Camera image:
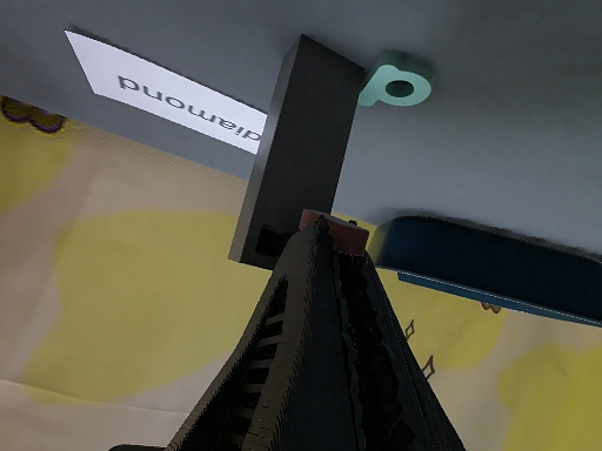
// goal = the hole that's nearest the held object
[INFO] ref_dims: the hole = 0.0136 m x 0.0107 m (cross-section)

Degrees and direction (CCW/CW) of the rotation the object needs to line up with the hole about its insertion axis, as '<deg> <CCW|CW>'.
4.4 CW
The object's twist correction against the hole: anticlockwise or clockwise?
The twist correction is clockwise.
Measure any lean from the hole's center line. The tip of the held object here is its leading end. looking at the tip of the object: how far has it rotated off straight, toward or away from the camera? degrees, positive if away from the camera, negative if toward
+4.0°
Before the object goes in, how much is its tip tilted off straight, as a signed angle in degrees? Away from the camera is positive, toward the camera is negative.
+4.0°
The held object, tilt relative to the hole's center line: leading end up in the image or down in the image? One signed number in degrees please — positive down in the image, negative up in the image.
-12.7
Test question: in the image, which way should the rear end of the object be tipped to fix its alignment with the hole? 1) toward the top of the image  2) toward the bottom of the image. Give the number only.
1
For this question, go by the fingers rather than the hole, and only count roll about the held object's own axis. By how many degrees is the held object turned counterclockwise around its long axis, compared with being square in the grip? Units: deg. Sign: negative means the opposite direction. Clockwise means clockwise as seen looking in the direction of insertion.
+7.5
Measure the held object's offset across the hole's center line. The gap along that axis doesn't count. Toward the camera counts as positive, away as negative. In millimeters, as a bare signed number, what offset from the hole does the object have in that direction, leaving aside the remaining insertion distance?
-4
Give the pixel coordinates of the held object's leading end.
(310, 219)
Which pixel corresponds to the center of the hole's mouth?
(276, 242)
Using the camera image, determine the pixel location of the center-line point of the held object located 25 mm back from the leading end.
(348, 238)
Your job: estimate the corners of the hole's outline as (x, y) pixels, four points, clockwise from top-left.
(262, 223), (296, 233), (289, 261), (254, 252)
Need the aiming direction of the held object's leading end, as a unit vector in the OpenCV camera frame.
[-0.33, -0.20, 0.92]
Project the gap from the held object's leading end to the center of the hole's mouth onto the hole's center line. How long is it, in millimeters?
21 mm
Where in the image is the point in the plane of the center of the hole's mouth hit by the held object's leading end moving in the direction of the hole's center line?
(286, 221)
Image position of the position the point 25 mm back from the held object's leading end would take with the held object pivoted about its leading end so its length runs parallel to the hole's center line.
(355, 215)
